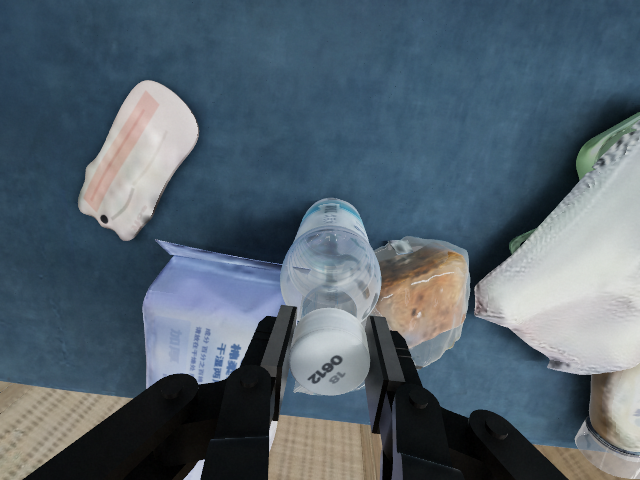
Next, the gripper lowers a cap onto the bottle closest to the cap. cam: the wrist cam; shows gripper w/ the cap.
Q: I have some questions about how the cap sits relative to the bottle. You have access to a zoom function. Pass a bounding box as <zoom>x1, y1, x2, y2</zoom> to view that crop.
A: <zoom>280, 260, 390, 370</zoom>
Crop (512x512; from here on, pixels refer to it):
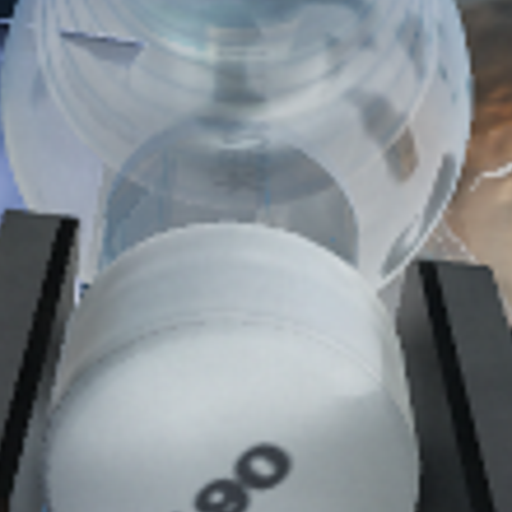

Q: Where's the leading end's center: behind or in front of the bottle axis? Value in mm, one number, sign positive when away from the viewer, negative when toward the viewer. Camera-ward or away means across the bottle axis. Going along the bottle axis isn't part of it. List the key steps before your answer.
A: Leading end at (230, 362), bottle at (227, 322)
Gap along the axis ≈ 2.7 mm
Pushed straight on, it lands at (230, 343)
Its miss has a component of 21.2 px away from the viewer
Scale that way ≈ 9.16 px/mm
Offset = 21.2 / 9.16 = 2.3 mm
Final answer: 2.3

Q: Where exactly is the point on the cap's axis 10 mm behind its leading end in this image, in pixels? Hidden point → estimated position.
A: (229, 439)

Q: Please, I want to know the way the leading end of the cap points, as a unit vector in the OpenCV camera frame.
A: [0.04, -0.32, 0.95]

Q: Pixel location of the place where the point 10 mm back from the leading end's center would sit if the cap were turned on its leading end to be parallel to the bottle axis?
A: (228, 439)

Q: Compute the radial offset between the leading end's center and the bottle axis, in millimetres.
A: 2.4
